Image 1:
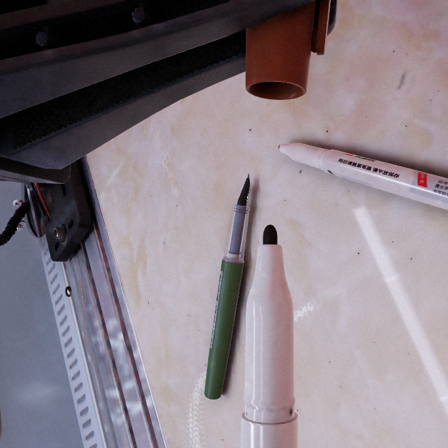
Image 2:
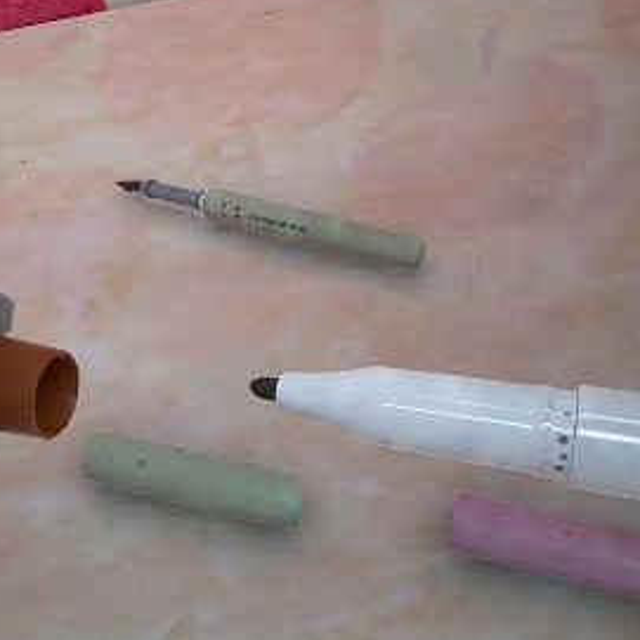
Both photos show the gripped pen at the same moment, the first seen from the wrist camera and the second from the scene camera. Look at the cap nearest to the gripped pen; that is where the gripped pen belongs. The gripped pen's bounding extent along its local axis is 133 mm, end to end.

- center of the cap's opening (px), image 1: x=275, y=90
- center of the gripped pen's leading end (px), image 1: x=270, y=224
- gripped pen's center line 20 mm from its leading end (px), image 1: x=269, y=341
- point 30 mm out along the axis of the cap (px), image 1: x=265, y=263
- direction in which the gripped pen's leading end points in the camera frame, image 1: [0.00, -1.00, -0.08]
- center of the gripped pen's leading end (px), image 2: x=249, y=385
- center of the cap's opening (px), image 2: x=56, y=395
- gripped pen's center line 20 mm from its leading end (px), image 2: x=437, y=414
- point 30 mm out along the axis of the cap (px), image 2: x=299, y=446
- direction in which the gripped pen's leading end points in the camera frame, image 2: [-0.93, -0.11, 0.34]
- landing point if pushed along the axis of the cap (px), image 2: x=67, y=351
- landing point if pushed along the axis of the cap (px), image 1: x=278, y=80
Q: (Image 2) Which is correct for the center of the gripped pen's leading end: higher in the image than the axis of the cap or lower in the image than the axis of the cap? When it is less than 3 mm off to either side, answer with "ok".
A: higher
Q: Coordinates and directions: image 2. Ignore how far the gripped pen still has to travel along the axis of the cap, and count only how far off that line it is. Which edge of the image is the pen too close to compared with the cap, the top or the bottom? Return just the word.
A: top
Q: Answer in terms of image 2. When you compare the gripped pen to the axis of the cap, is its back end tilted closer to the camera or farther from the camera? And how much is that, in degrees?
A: 3° farther
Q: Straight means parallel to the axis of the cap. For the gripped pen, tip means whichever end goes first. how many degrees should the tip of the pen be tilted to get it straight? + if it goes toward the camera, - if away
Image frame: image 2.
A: -3°
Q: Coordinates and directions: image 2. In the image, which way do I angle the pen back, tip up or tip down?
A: Tip up
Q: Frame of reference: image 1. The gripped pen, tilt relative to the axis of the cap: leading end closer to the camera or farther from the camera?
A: farther
